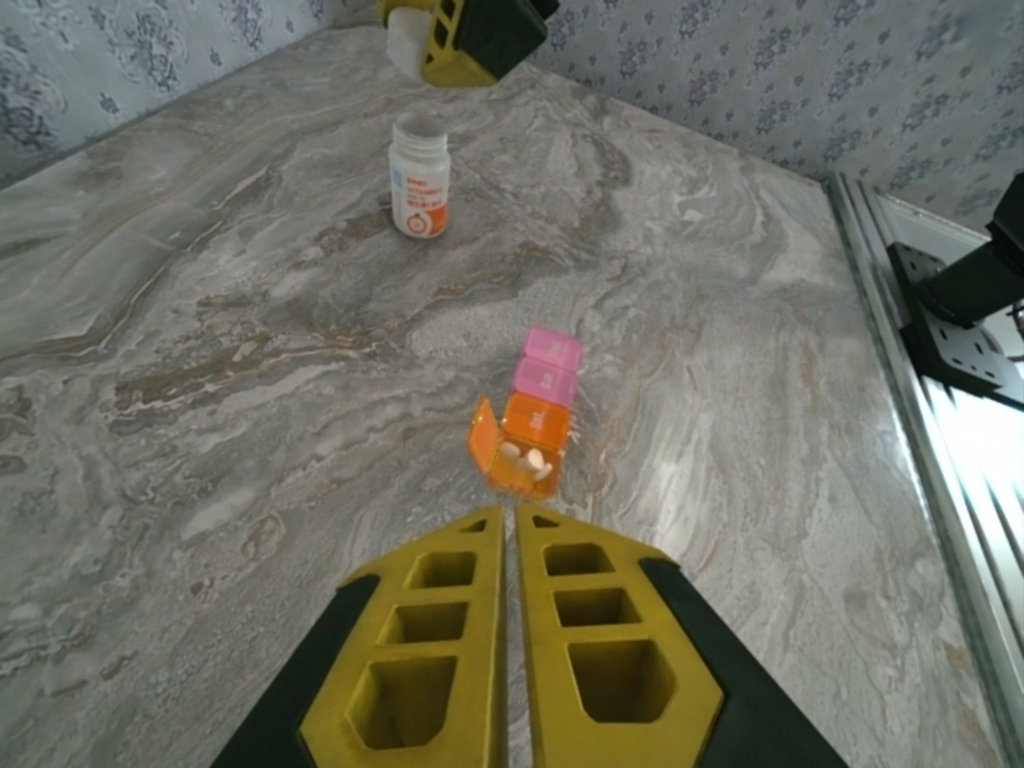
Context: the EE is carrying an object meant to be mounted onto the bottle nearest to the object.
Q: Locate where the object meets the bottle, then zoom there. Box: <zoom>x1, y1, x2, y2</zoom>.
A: <zoom>340, 10, 530, 200</zoom>
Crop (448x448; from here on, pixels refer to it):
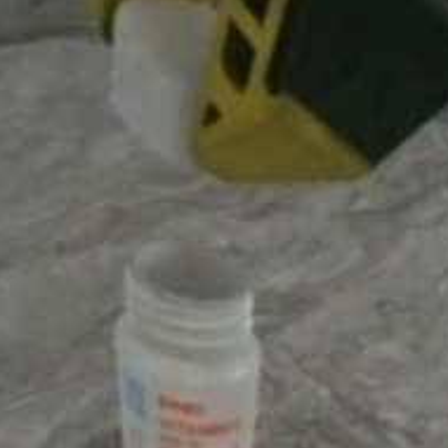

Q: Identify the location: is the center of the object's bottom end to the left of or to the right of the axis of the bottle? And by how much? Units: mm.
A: right, 1 mm

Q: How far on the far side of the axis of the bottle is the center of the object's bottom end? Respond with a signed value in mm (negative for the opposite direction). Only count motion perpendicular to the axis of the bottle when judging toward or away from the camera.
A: 1

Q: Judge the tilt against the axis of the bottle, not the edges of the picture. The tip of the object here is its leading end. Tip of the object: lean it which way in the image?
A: Right

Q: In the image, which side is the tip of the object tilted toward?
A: Left

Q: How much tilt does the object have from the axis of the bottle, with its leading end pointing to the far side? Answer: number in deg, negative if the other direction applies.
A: 7

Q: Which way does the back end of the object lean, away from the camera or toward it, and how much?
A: Toward the camera, 7 degrees.

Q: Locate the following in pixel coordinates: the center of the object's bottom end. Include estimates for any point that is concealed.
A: (193, 120)

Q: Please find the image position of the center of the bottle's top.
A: (190, 269)

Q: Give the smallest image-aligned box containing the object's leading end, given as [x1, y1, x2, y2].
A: [108, 62, 272, 178]

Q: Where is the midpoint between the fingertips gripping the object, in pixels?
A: (164, 111)

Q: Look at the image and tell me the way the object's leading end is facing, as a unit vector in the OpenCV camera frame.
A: [-0.38, 0.38, 0.84]

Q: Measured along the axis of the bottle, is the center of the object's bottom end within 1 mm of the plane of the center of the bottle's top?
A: no

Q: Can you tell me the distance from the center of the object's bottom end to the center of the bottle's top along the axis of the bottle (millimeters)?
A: 35 mm

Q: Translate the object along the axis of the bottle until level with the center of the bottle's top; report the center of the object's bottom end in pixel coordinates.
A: (192, 268)

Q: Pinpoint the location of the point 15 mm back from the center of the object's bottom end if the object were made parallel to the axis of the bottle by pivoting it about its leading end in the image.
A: (194, 44)
